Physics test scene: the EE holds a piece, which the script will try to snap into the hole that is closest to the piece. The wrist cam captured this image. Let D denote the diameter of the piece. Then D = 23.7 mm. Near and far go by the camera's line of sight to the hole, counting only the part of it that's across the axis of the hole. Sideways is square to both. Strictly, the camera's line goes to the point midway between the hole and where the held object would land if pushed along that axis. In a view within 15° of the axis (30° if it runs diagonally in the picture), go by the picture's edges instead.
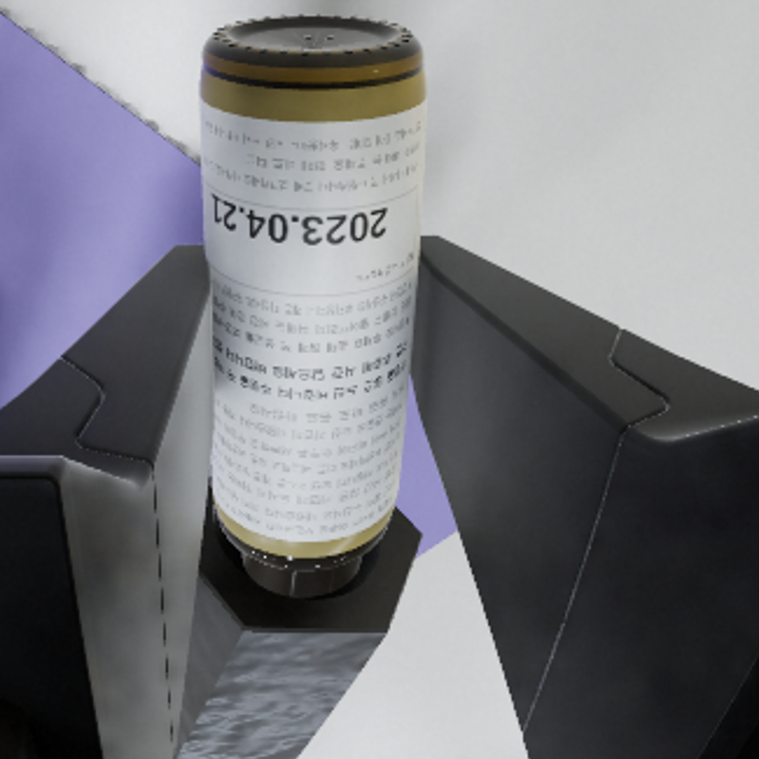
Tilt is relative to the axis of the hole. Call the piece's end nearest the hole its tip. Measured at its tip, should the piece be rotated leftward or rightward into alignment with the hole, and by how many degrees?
Leftward, 17°

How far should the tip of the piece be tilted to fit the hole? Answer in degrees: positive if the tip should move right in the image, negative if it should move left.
-17°

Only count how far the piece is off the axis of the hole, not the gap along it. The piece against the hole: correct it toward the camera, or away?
away

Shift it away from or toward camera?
Away

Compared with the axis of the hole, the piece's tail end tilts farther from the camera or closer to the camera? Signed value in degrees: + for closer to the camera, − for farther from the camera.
-2

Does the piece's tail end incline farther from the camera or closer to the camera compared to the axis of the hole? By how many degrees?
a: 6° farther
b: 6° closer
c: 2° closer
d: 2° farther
d

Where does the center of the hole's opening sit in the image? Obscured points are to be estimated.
[297, 528]

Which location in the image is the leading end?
[301, 555]

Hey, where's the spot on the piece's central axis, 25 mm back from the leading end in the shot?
[307, 404]

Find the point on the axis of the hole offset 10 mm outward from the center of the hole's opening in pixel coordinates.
[319, 484]

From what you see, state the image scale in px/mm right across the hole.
6.8

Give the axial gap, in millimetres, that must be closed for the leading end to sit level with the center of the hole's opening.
5.0 mm

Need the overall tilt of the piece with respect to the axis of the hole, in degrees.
17
